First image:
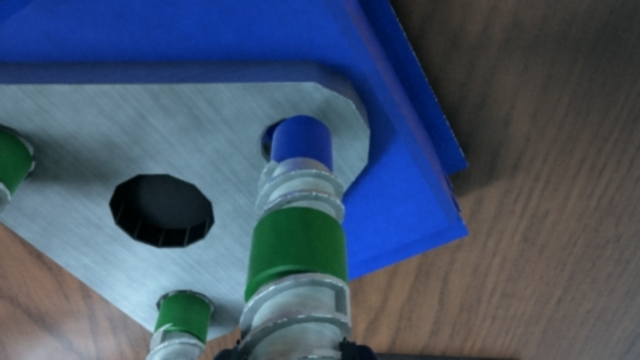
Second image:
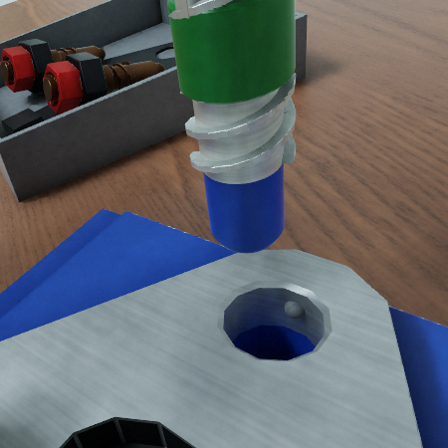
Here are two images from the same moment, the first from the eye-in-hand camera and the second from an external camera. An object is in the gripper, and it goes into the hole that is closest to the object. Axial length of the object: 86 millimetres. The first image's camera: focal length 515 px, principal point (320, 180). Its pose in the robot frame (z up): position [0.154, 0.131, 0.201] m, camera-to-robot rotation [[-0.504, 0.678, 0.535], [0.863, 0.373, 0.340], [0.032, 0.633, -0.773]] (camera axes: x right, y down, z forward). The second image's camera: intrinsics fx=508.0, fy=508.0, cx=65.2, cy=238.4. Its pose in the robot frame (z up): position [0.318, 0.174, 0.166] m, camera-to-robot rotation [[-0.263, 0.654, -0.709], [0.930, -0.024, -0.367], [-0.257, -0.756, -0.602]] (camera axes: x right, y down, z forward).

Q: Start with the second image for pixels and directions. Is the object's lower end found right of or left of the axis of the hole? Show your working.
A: Leading end at (247, 234), hole at (272, 317)
Gap along the axis ≈ 12.8 mm
Pushed straight in, it lands at (249, 274)
Its miss has a component of 20.9 px left
Scale that way ≈ 4.58 px/mm
Offset = 20.9 / 4.58 = 4.6 mm
Final answer: Left
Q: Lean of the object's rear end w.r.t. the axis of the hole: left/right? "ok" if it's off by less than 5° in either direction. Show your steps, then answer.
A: Leading end at (247, 234)
30 mm back along its center line: (238, 119)
If it were straight, that would be at (240, 117)
The difference has a component of 2.4 px left
At about 5.48 px/mm, that's 2.4 / 5.48 = 0.4 mm
Its rear end leans asin(0.4 / 30) = 1° that way, so its leading end points right
Final answer: ok
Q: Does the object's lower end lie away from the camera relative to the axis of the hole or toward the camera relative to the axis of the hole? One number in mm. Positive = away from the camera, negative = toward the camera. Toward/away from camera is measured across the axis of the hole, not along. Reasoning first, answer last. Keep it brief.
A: The second image: leading end at (247, 234), hole at (272, 317)
The first image: leading end at (302, 134), hole at (294, 149)
Let g be the gap along the axis, d the offset away from the second image's camera, and s the offset to the right in the second image
s ≈ -4.6 mm
In the second image it looks 18.7 mm out along the axis: 0.65 g + 0.76 d + 0.02 s = 18.7
In the first image it looks -4.1 mm out along the axis: 0.59 g - 0.72 d + 0.37 s = -4.1
Solving: g = 12.8 mm, d = 13.8 mm
Final answer: 13.8
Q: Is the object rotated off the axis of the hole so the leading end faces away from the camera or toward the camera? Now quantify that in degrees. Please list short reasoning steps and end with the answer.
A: If it were straight, the object would be seen about 50° from end-on
It's seen about 48° from end-on
Its rear end leans 50 - 48 = 2° toward the camera, so its leading end points away from the camera
Final answer: Away, 2°
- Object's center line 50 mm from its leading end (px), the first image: (297, 280)
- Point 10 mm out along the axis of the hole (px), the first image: (294, 169)
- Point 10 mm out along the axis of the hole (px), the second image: (271, 286)
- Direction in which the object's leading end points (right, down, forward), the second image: [0.28, 0.74, 0.62]
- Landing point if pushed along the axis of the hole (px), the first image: (302, 109)
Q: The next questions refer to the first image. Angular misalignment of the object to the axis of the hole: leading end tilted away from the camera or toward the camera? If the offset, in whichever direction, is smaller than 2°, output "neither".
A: neither
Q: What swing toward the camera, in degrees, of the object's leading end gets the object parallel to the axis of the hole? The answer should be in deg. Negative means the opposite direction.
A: -1
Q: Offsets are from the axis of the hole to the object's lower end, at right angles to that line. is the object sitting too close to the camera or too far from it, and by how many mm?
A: too close to the camera, 14.3 mm
